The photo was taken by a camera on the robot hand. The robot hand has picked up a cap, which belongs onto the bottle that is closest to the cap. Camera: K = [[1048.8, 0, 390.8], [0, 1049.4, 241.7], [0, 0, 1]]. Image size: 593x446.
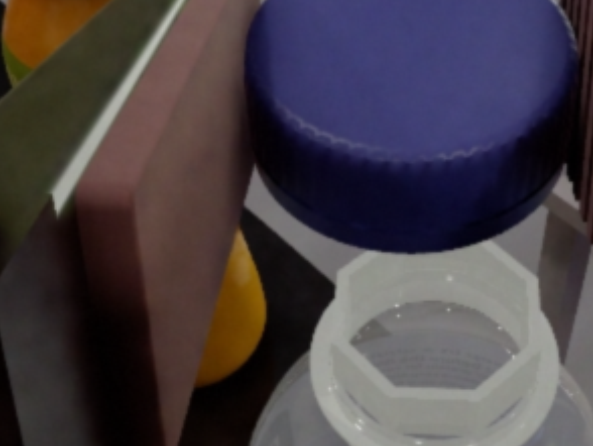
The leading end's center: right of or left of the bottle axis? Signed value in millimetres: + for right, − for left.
-3.6
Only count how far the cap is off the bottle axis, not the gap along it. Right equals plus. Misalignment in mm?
-3.6 mm
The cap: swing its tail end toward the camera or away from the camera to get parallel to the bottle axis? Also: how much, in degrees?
toward, 0.6°
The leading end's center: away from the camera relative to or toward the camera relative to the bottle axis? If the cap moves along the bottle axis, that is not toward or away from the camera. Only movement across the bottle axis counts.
away
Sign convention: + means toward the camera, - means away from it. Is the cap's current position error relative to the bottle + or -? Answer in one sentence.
The error is -.
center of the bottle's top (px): (436, 309)
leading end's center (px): (409, 130)
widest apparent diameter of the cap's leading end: 317 px
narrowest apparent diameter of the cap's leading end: 224 px
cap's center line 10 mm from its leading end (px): (410, 53)
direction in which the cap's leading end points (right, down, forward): [0.00, 0.63, 0.78]
